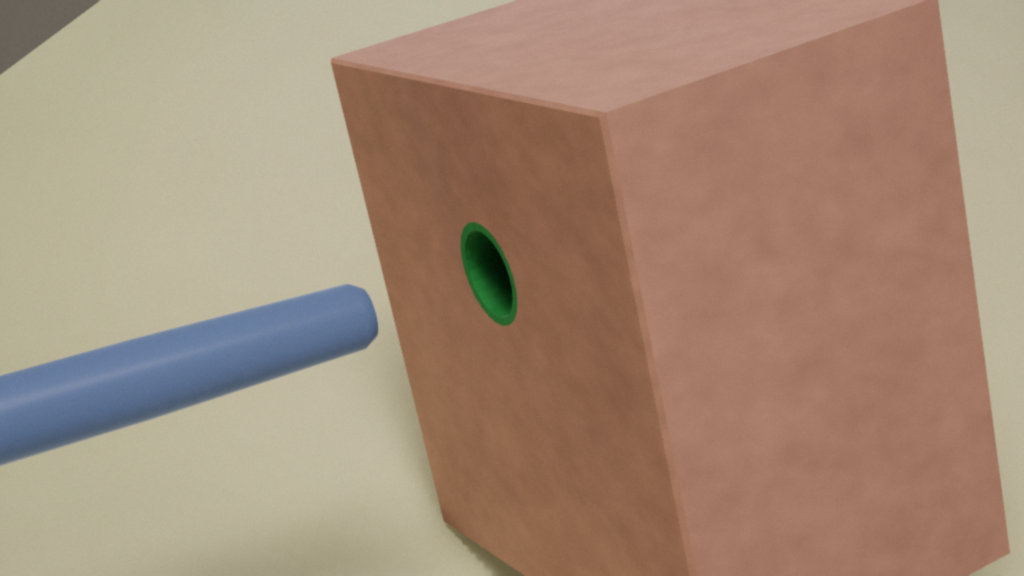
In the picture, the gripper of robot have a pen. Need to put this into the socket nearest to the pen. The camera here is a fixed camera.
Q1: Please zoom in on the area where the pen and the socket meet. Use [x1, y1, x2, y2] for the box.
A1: [100, 36, 640, 576]
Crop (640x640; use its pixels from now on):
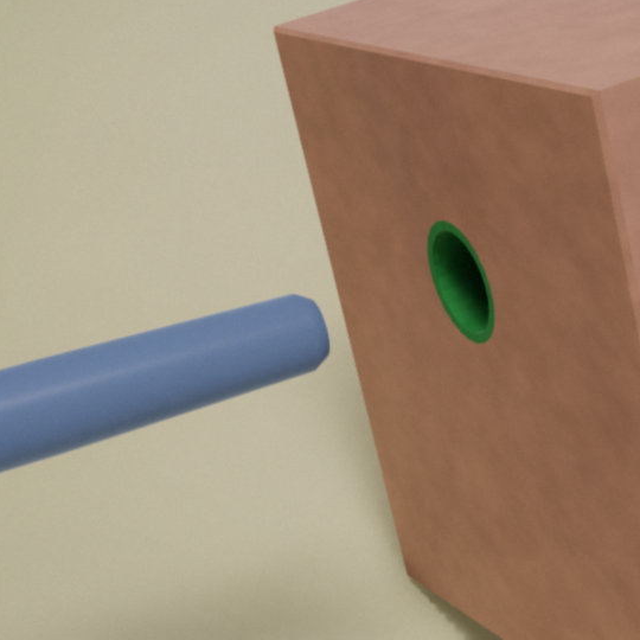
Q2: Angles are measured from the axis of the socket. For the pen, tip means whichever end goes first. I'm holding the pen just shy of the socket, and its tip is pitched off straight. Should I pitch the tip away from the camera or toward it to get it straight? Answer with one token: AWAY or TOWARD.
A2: AWAY
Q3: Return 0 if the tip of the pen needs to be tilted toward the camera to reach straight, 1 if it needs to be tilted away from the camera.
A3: 1
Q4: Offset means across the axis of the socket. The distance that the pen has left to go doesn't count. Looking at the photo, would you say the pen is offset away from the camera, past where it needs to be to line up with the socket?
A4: Yes
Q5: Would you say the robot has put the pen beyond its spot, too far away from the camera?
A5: Yes
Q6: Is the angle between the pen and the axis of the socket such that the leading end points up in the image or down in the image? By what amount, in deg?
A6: Down, 4 degrees
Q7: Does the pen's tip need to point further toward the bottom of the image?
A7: No
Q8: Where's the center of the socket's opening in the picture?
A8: (460, 282)
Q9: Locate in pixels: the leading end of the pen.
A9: (317, 328)
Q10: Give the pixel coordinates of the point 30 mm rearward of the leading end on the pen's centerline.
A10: (84, 396)
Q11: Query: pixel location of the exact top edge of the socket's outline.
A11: (440, 231)
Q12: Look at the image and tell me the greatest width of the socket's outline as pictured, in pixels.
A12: 109 px
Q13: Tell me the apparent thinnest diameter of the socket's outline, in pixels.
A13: 44 px
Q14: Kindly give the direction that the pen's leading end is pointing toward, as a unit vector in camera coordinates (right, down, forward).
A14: [0.89, -0.27, 0.36]
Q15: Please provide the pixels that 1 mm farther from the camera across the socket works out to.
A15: 3.3
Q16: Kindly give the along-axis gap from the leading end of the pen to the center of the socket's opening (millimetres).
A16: 16.0 mm
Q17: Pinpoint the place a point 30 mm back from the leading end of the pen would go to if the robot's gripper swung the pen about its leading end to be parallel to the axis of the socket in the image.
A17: (92, 413)
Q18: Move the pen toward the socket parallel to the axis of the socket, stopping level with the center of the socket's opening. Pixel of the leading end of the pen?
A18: (429, 285)
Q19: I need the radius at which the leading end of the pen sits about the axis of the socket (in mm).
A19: 9.7 mm
